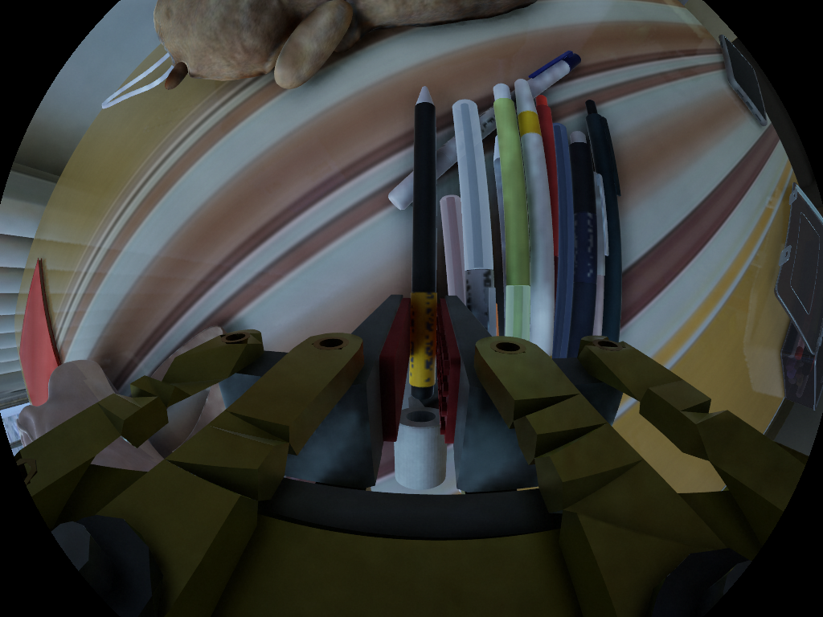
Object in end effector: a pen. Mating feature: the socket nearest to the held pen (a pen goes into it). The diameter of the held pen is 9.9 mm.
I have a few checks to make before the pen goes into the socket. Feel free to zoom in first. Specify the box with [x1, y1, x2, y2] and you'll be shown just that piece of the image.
[340, 290, 500, 450]
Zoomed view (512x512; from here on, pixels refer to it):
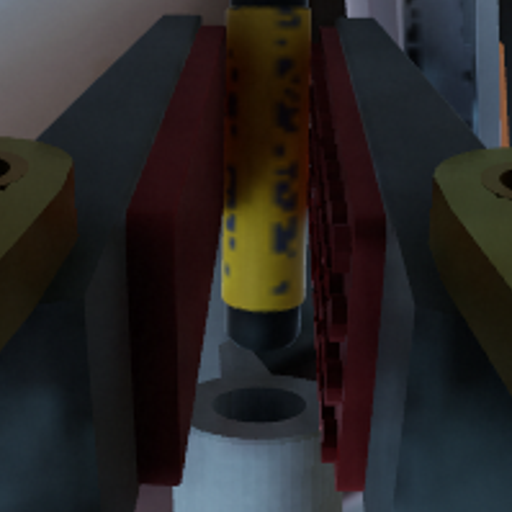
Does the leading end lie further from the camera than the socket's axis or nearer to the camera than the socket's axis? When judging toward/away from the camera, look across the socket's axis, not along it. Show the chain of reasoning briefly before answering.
Leading end at [262, 341], socket at [259, 404]
Gap along the axis ≈ 4.7 mm
Pushed straight in, it lands at [262, 376]
Its miss has a component of 27.4 px further from the camera
Scale that way ≈ 3.07 px/mm
Offset = 27.4 / 3.07 = 8.9 mm
So: further
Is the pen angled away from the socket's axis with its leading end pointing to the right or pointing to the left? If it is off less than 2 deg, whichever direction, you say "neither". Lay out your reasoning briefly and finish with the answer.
Leading end at [262, 341]
30 mm back along its center line: [267, 97]
If it were straight, that would be at [262, 97]
The difference has a component of 4.7 px to the right
At about 8.52 px/mm, that's 4.7 / 8.52 = 0.6 mm
Its rear end leans asin(0.6 / 30) = 1° that way, so its leading end points to the left
So: neither
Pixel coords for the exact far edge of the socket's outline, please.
[259, 387]
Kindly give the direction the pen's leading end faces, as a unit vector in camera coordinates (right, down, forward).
[-0.01, 1.00, 0.04]
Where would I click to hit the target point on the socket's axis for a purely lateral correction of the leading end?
[259, 366]
